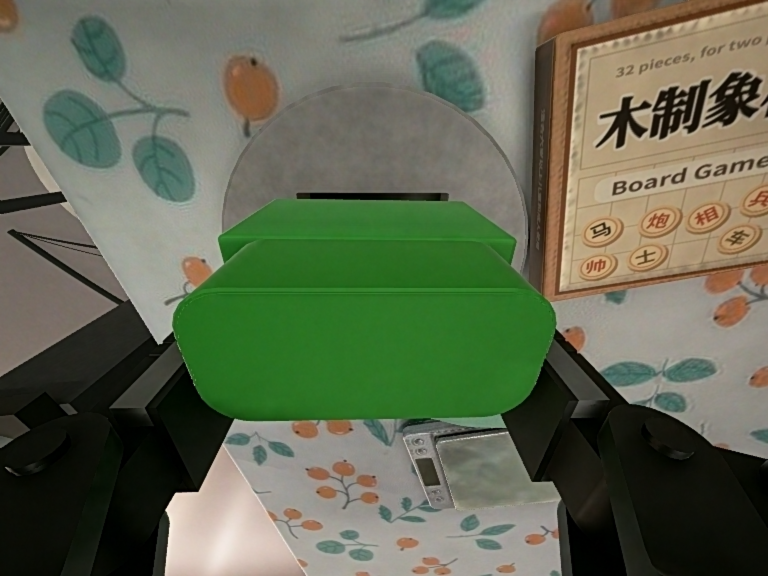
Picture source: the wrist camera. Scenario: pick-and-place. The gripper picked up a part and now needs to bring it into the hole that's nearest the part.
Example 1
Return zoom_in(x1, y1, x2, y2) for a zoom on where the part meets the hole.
zoom_in(160, 120, 550, 510)
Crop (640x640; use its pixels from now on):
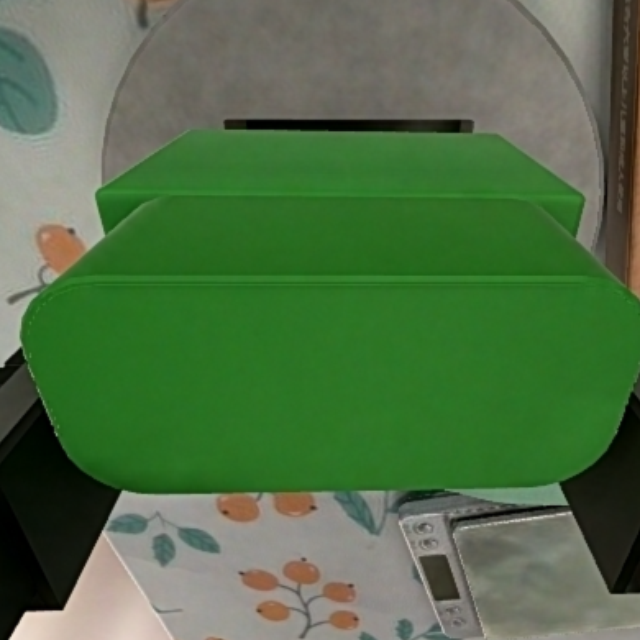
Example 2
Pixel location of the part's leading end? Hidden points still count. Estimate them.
(346, 271)
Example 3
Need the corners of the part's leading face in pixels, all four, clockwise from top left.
(186, 128), (501, 133), (464, 377), (225, 379)
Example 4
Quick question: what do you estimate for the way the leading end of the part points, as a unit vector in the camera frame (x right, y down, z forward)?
[-0.04, -0.47, 0.88]
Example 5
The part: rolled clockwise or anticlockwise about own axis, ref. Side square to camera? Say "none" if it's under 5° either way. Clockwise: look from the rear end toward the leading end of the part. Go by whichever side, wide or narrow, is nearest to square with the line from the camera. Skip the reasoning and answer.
none
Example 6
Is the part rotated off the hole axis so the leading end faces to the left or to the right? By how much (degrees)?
left, 4°
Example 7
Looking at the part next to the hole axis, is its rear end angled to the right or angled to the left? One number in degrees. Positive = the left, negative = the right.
-4
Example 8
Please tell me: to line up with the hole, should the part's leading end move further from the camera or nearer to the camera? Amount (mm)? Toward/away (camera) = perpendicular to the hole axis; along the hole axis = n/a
further, 4 mm
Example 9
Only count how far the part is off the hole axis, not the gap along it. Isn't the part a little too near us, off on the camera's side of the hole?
Yes
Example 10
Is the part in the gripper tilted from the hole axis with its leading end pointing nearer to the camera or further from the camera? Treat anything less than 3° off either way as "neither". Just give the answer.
neither
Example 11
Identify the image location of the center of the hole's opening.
(350, 236)
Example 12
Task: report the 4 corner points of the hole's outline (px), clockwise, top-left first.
(223, 119), (474, 119), (453, 332), (252, 329)
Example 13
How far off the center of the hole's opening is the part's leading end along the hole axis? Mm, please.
30 mm
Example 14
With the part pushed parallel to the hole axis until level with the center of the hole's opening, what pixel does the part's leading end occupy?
(353, 224)
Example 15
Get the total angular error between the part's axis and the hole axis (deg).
4°
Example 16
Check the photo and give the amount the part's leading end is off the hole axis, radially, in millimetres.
4 mm
